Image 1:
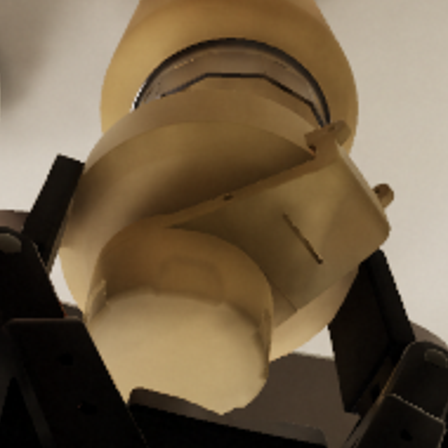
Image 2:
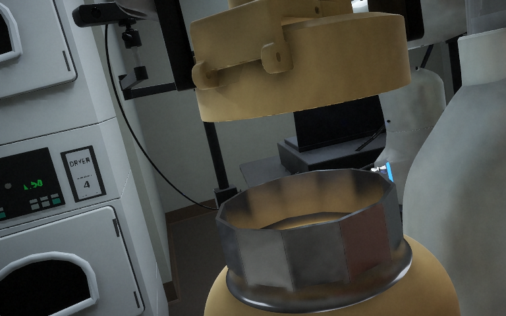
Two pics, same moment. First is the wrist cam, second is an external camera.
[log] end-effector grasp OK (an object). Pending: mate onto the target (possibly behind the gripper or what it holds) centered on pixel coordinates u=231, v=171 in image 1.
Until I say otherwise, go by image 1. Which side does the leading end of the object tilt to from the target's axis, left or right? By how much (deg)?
1° right
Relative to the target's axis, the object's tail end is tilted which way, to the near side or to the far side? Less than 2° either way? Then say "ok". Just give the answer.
ok
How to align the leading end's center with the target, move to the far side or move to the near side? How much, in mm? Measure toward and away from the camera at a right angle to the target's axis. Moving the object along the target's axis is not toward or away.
3.7 mm to the far side
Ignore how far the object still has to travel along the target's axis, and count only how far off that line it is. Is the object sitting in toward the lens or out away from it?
in
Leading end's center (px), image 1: (211, 217)
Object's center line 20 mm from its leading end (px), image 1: (208, 261)
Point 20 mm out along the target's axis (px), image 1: (232, 205)
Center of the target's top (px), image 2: (301, 194)
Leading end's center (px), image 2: (302, 100)
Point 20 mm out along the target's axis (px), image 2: (290, 140)
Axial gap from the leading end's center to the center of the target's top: 32.4 mm
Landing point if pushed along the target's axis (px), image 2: (319, 191)
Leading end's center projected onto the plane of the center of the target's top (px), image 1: (212, 160)
